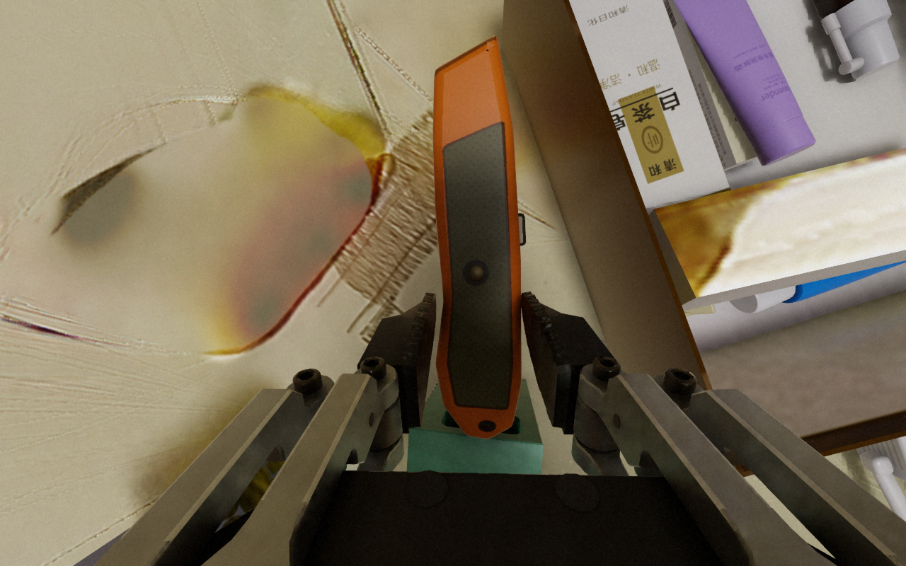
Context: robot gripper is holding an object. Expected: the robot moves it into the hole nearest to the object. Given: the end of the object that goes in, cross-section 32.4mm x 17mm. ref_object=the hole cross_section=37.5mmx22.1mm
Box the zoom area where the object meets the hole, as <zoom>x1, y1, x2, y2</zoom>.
<zoom>290, 116, 740, 566</zoom>
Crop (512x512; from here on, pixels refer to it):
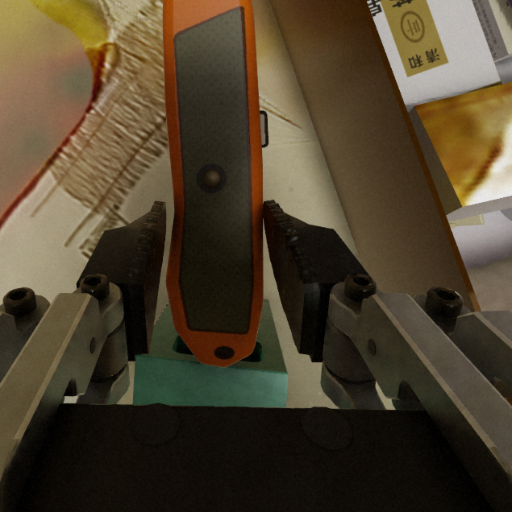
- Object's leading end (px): (219, 357)
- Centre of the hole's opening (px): (218, 346)
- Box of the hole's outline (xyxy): [172, 333, 263, 362]
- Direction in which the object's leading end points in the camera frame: [0.05, 0.98, 0.20]
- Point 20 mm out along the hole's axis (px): (221, 299)
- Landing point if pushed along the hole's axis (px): (218, 368)

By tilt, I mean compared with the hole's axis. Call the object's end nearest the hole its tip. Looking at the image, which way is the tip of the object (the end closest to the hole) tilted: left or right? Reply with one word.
right

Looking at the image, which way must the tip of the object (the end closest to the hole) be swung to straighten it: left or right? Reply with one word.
left

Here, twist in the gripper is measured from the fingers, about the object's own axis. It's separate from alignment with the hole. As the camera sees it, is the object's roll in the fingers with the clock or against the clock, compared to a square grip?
with the clock

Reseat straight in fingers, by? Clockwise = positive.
-4°

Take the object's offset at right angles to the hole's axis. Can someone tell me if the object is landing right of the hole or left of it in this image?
It's landing right of it.

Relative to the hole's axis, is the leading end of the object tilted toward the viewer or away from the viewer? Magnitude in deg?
11° away

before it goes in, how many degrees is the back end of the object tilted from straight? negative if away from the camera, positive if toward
+11°

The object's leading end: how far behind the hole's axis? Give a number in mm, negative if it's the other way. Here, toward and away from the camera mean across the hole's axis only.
-20
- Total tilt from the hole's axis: 12°
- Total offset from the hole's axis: 20 mm
